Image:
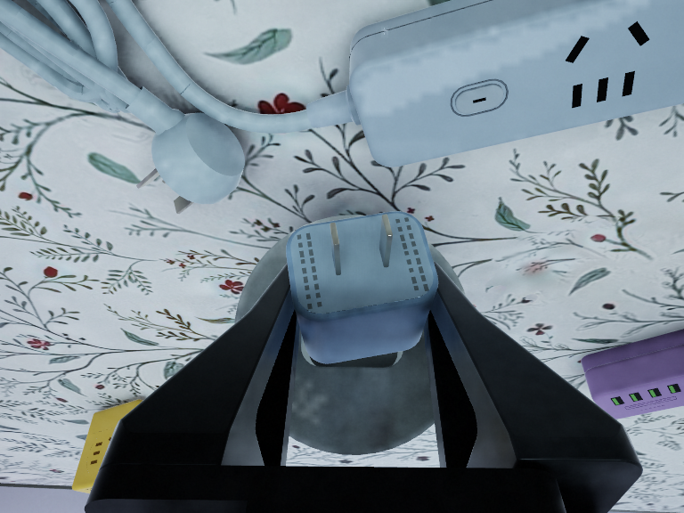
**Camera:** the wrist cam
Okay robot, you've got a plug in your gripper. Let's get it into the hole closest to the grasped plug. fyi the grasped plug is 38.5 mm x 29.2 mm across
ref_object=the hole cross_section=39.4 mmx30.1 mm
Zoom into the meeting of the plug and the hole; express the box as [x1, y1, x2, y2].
[260, 220, 480, 440]
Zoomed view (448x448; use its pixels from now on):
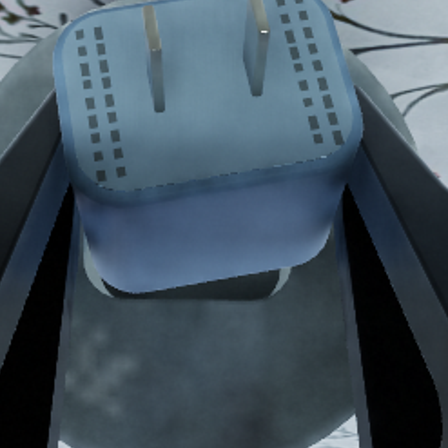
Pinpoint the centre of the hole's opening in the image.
x=187, y=218
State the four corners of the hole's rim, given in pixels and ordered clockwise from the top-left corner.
x=87, y=140, x=290, y=142, x=292, y=301, x=82, y=298
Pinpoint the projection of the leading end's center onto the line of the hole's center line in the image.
x=185, y=199
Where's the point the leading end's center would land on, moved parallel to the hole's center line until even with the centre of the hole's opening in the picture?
x=202, y=216
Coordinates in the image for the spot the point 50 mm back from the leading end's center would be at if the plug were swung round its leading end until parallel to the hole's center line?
x=201, y=139
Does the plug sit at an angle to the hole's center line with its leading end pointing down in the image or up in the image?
down
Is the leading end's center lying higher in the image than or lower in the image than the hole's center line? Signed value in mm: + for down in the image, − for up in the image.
0
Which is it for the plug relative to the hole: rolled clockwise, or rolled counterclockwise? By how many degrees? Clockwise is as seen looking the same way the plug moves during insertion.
counterclockwise, 11.1°
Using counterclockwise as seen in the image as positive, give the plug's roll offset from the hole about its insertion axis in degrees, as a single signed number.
11.1
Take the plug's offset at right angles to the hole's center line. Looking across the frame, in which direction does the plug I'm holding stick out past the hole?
To the right.
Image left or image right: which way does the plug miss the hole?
Image right
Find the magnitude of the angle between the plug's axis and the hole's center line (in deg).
14.5°
